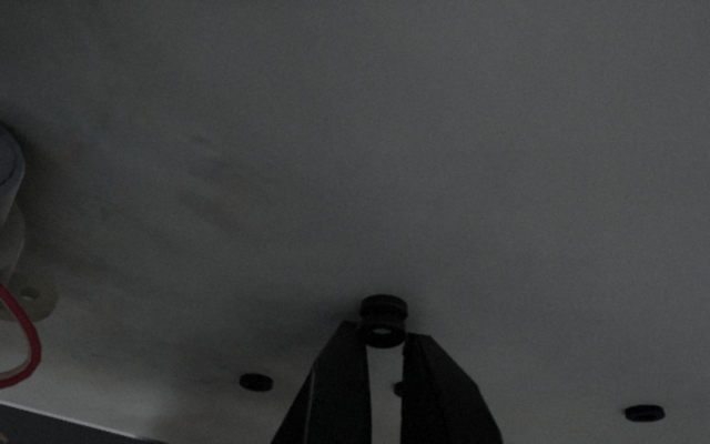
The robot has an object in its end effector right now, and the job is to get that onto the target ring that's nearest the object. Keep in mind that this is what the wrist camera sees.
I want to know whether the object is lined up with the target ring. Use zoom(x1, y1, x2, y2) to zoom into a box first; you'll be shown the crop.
zoom(310, 260, 430, 380)
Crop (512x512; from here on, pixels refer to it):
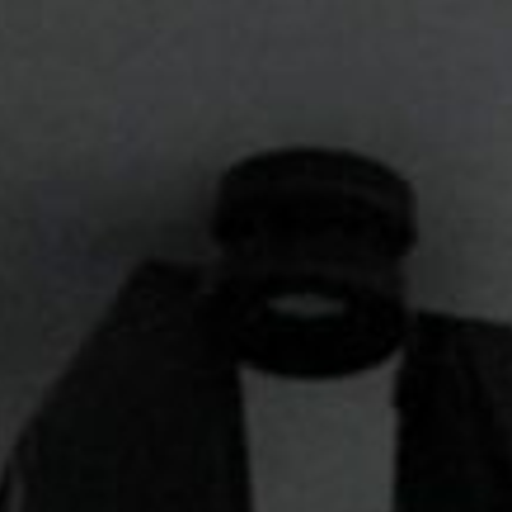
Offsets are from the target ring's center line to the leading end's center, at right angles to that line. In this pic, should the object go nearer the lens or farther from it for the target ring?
Nearer
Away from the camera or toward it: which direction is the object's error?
Away from the camera.
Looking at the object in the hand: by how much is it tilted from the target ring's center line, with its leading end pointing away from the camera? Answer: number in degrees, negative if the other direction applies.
7
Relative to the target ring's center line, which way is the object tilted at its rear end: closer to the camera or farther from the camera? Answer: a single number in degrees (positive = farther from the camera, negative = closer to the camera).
-7
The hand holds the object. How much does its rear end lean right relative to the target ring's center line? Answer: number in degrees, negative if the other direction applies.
1
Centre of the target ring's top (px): [313, 236]
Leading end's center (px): [307, 286]
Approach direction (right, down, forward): [0.08, -0.78, 0.62]
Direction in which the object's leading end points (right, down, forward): [0.06, -0.71, 0.71]
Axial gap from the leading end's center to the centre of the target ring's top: 1.7 mm
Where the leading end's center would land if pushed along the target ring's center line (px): [308, 252]
